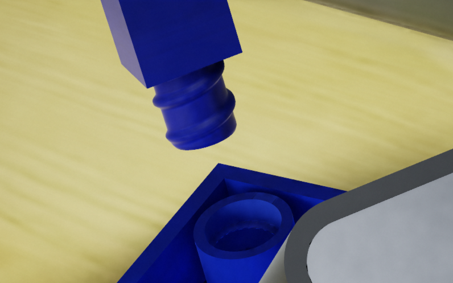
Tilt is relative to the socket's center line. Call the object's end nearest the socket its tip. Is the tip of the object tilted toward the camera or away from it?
toward

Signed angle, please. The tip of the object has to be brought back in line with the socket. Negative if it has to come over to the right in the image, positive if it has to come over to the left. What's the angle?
2°

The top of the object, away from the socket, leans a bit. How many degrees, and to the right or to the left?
2° to the left

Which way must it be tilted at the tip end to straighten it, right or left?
left

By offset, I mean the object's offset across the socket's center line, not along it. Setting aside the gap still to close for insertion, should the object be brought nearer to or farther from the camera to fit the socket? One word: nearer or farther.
farther

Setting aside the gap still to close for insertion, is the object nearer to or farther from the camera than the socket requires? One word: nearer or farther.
nearer

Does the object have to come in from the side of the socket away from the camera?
No

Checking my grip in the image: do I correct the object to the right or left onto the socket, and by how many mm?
Right, 4.0 mm

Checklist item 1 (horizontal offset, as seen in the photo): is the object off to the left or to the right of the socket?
Left

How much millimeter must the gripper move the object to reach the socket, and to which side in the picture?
4.0 mm to the right
